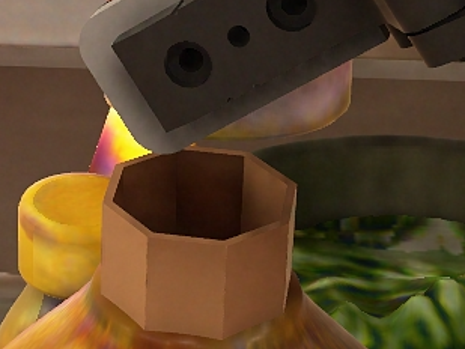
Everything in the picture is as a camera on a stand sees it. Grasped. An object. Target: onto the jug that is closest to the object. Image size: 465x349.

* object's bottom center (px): (225, 102)
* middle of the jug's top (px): (200, 192)
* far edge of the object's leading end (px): (227, 64)
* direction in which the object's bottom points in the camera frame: [0.02, 0.96, 0.29]
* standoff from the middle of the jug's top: 18 mm
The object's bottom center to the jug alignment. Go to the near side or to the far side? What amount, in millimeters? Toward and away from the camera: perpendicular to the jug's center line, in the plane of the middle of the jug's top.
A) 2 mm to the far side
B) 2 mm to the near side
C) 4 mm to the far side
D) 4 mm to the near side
C
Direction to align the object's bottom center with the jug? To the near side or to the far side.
far side
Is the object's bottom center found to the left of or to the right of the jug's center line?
right
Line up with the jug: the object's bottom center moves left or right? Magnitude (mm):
left, 3 mm
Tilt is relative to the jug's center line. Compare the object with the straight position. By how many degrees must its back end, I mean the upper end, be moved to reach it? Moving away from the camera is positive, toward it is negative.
-10°
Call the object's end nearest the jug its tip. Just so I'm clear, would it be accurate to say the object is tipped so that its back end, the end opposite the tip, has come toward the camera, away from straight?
No
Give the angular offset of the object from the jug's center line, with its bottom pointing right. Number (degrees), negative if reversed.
1
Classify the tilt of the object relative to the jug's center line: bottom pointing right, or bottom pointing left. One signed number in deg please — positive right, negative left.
1
